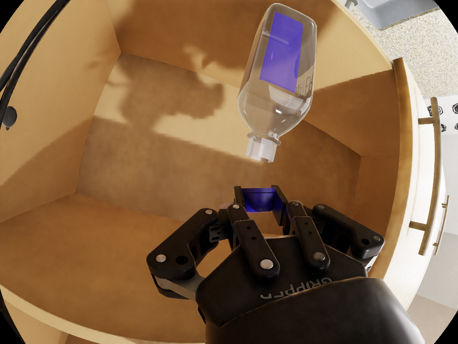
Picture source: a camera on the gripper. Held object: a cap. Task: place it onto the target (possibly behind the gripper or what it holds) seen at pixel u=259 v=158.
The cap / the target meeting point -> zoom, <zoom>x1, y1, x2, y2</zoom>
<zoom>200, 120, 300, 220</zoom>
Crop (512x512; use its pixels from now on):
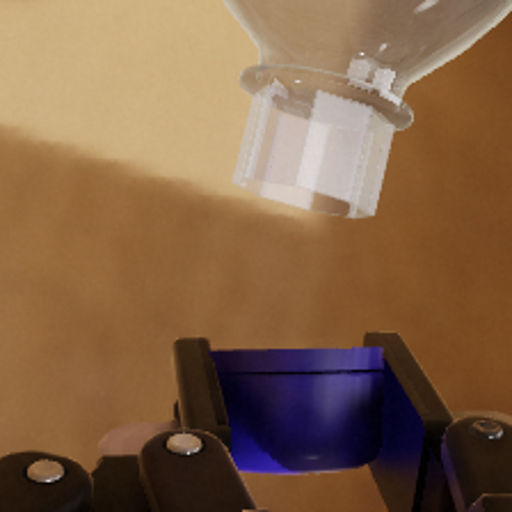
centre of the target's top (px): x=302, y=198
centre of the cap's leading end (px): x=293, y=349
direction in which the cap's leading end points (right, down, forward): [-0.01, -1.00, 0.09]
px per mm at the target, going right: 5.7
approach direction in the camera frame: [0.25, -0.97, 0.04]
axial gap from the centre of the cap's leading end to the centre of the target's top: 26 mm
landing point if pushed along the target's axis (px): x=329, y=205
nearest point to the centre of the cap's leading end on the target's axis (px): x=266, y=342

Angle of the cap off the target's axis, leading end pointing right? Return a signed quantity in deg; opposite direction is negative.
-15
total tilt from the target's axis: 15 degrees
